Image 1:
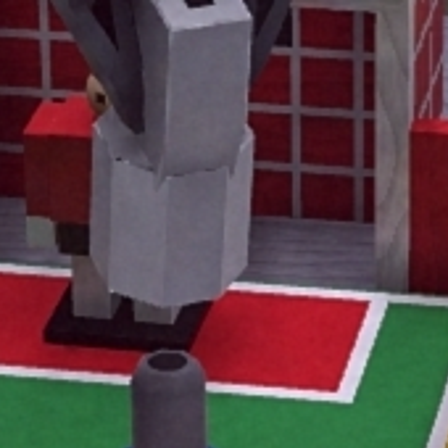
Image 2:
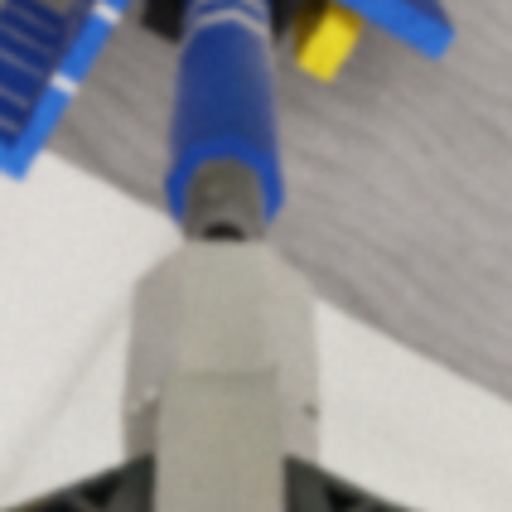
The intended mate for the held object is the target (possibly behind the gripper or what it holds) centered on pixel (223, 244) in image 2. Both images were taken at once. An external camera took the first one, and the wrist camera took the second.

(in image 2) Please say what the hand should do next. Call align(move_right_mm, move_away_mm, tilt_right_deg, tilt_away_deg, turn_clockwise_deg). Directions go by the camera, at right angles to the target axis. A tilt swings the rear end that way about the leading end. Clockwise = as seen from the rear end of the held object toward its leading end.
align(-0.1, -0.7, 0, -11, 0)
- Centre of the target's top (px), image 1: (167,361)
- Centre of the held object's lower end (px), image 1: (168,262)
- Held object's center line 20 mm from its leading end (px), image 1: (174,112)
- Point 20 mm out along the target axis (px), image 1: (163,200)
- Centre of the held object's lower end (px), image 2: (223,310)
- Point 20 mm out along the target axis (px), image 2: (221,342)
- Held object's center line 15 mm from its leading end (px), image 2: (221,423)
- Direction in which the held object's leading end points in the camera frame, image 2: [0.00, -0.59, 0.81]
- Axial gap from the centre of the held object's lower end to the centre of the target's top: 1.3 cm
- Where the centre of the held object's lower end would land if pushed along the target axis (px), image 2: (224,251)
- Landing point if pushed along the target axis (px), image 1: (170,364)
